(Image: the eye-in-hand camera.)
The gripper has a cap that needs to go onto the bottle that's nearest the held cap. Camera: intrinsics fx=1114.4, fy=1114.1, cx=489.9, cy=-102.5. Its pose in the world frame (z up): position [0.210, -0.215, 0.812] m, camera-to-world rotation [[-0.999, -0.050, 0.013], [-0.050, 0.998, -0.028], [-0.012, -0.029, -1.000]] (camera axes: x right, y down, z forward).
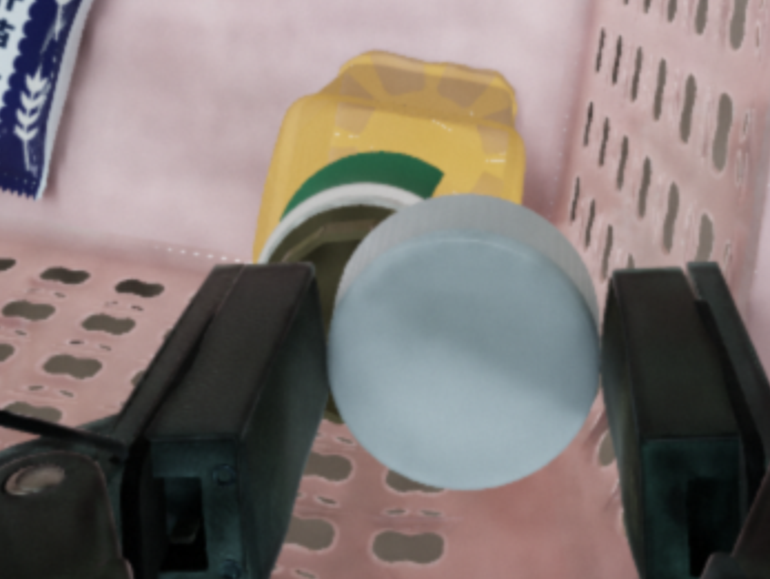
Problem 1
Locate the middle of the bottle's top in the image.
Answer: (354, 327)
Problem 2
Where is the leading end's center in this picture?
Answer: (466, 319)
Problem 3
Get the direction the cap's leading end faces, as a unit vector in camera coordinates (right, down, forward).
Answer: [0.02, -0.12, 0.99]
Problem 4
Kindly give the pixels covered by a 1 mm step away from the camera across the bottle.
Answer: 5.9
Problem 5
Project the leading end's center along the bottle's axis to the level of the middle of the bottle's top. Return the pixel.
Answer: (471, 265)
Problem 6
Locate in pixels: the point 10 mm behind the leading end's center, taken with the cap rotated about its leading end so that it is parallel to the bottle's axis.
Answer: (464, 344)
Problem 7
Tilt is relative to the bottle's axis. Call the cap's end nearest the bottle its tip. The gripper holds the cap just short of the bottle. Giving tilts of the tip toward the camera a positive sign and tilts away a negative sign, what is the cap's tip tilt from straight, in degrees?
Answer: +8°
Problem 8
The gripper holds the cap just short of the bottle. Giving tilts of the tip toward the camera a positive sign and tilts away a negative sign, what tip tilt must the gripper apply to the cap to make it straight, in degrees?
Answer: -8°
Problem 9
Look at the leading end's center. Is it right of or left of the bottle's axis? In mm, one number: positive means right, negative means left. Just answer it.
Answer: +17.0
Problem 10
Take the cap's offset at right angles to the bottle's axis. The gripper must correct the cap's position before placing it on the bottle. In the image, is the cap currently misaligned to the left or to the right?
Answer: To the right
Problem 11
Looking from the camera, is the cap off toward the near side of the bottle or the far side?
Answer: Near side
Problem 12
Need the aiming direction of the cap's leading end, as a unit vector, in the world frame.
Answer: [0.00, -0.15, -0.99]
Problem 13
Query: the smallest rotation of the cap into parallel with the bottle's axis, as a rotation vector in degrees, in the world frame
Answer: [8, 0, 0]
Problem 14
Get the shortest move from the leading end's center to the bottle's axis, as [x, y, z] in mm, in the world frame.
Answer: [19.6, 11.6, 0.0]
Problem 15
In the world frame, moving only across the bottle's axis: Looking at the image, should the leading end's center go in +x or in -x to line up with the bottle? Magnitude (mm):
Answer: +x, 19.6 mm
